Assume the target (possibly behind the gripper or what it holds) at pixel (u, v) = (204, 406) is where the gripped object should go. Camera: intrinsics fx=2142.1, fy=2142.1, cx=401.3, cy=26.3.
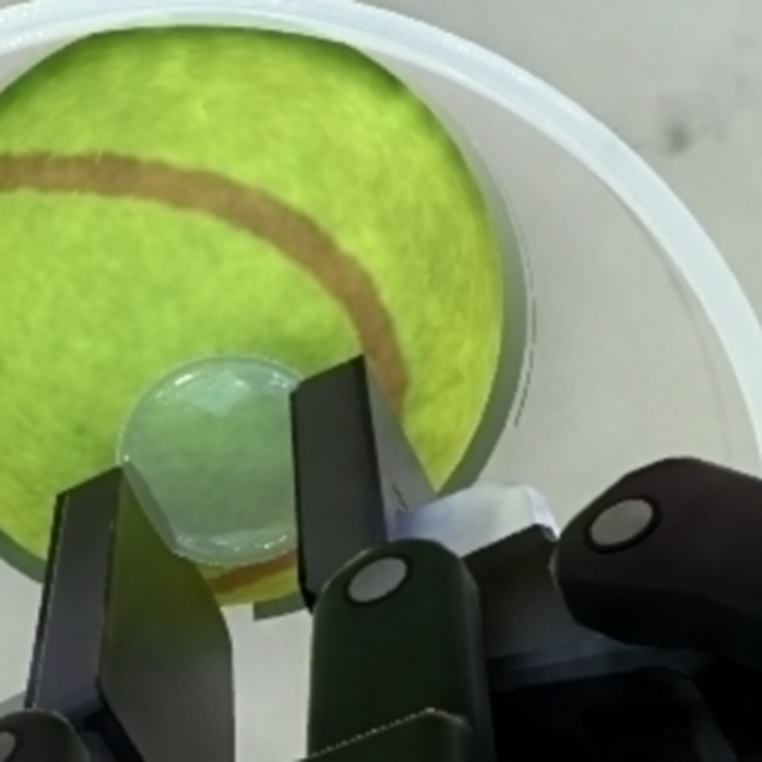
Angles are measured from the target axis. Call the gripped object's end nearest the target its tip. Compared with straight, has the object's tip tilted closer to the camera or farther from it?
Closer to the camera.
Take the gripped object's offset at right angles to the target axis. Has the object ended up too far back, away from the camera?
Yes
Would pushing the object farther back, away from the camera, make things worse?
Yes
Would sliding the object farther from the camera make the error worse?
Yes
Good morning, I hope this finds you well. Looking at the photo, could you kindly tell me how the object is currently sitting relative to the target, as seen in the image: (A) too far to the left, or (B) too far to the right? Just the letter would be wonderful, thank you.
B
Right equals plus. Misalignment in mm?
2.6 mm
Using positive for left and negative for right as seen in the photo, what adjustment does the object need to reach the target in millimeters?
+2.6 mm
